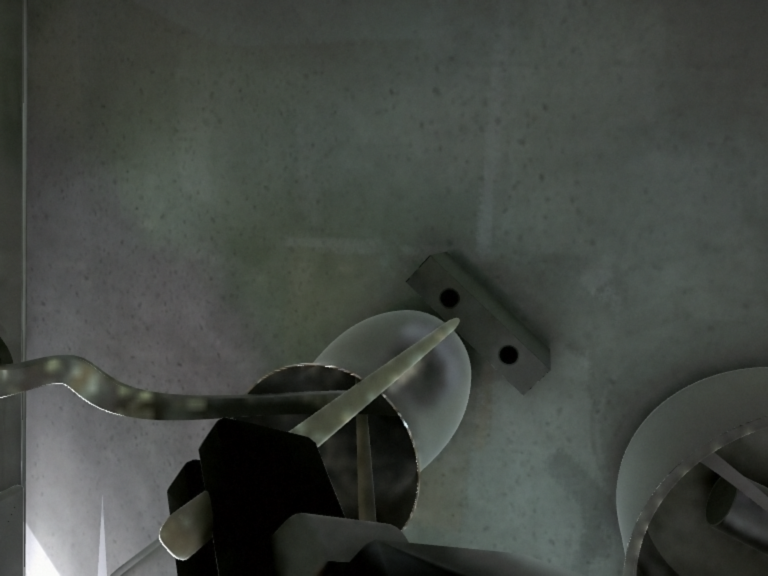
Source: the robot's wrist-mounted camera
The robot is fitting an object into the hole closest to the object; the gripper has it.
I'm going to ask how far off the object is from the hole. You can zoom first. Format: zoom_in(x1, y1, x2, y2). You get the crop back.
zoom_in(410, 280, 510, 380)
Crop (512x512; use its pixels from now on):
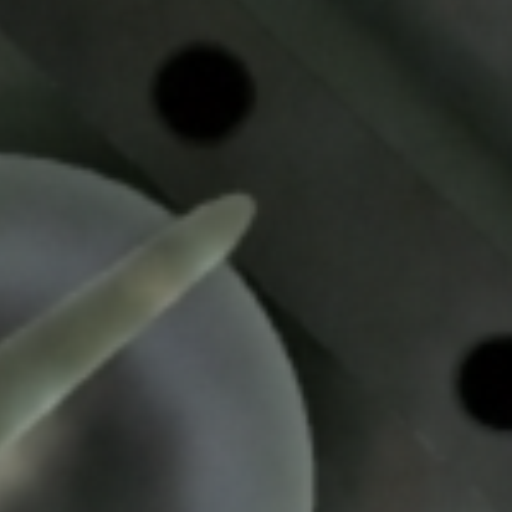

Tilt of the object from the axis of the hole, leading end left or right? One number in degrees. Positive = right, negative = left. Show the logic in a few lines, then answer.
Leading end at (244,205)
50 mm back along its center line: (140,286)
If it were straight, that would be at (156,294)
The difference has a component of 16.8 px left
At about 11.48 px/mm, that's 16.8 / 11.48 = 1.5 mm
Its tail end leans asin(1.5 / 50) = 2° that way, so its leading end points right
=> 2

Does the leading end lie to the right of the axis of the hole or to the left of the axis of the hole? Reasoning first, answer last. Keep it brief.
Leading end at (244,205), hole at (201,94)
Gap along the axis ≈ 9.5 mm
Pushed straight in, it lands at (257,191)
Its miss has a component of 57.5 px right
Scale that way ≈ 9.44 px/mm
Offset = 57.5 / 9.44 = 6.1 mm
=> right

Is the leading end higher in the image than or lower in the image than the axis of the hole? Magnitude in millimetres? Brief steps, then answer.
Leading end at (244,205), hole at (201,94)
Gap along the axis ≈ 9.5 mm
Pushed straight in, it lands at (257,191)
Its miss has a component of 95.3 px toward the bottom of the picture
Scale that way ≈ 9.39 px/mm
Offset = 95.3 / 9.39 = 10.1 mm
=> 10.1 mm lower

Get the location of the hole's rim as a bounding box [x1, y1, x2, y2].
[155, 48, 247, 140]

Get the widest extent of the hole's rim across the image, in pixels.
92

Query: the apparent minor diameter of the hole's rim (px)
89

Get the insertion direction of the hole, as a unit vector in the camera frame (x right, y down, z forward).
[0.27, -0.10, 0.96]

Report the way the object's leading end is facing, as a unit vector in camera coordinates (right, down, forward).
[0.30, -0.09, 0.95]

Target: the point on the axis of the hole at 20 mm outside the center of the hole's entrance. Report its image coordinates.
(168,118)
